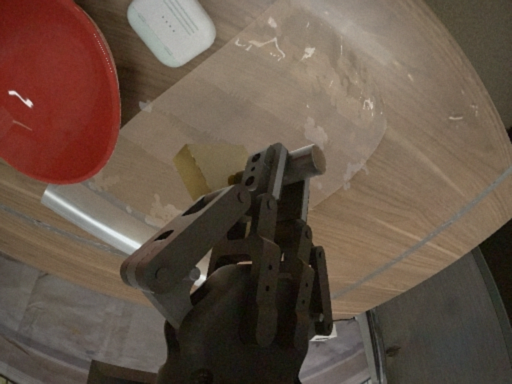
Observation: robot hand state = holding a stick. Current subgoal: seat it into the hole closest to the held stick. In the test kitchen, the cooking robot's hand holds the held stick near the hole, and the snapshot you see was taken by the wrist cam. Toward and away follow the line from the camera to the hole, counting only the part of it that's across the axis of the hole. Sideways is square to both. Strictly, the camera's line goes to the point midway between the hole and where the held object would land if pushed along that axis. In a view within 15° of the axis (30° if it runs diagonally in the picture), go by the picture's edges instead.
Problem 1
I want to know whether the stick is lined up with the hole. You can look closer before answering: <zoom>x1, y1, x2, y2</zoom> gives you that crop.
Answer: <zoom>200, 100, 330, 230</zoom>
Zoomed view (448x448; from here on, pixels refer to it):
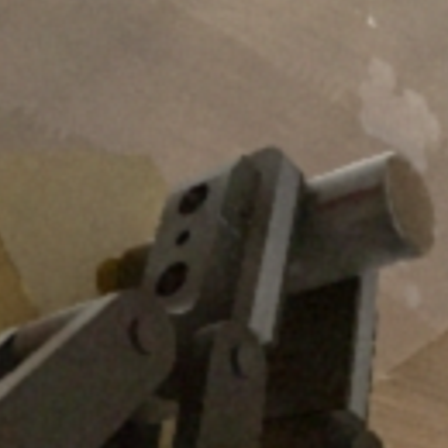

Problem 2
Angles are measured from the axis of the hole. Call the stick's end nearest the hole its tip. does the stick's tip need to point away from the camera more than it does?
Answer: no

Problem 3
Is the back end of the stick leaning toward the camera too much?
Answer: Yes
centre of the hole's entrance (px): (132, 298)
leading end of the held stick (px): (144, 288)
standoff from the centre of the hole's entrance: 4.0 mm
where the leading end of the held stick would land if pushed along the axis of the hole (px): (132, 299)
